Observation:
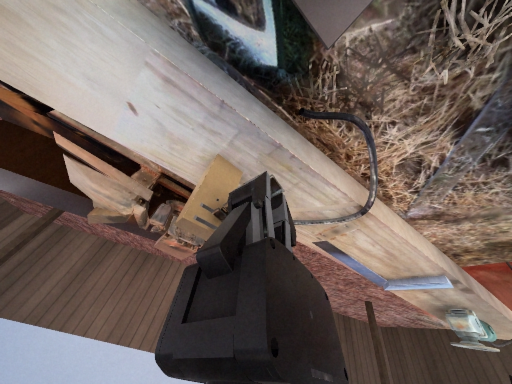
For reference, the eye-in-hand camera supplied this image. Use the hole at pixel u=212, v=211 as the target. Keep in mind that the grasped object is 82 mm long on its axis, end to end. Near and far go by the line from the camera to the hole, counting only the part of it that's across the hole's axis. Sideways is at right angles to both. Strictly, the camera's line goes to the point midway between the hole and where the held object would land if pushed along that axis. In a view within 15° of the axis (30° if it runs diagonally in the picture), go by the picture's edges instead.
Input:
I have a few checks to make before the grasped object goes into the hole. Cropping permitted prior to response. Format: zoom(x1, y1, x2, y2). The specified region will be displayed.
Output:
zoom(170, 150, 300, 280)
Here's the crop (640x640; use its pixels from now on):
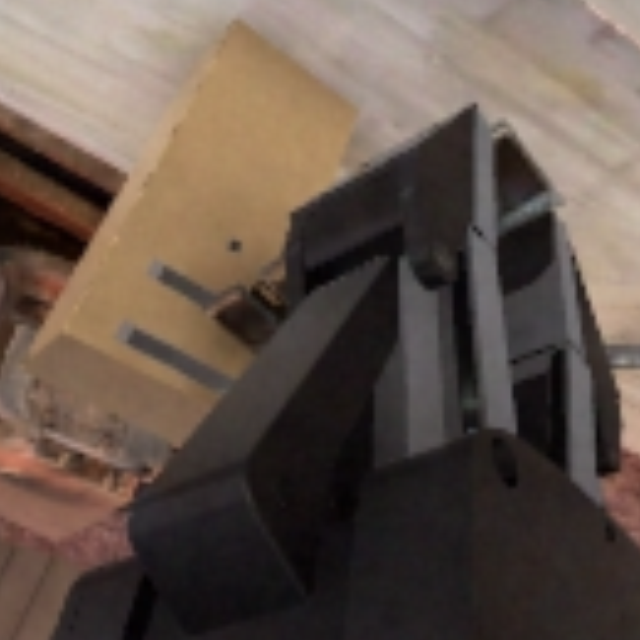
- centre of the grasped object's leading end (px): (241, 340)
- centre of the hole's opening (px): (211, 301)
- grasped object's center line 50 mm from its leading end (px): (413, 238)
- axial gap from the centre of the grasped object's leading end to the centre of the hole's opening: 3.5 mm
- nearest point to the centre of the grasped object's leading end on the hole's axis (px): (218, 296)
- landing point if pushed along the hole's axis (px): (233, 344)
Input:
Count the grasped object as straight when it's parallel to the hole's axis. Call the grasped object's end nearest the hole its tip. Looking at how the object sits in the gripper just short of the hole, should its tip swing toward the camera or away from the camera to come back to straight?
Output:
Its tip should swing 23° away from the camera.
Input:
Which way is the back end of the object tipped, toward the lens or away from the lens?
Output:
Away from the lens
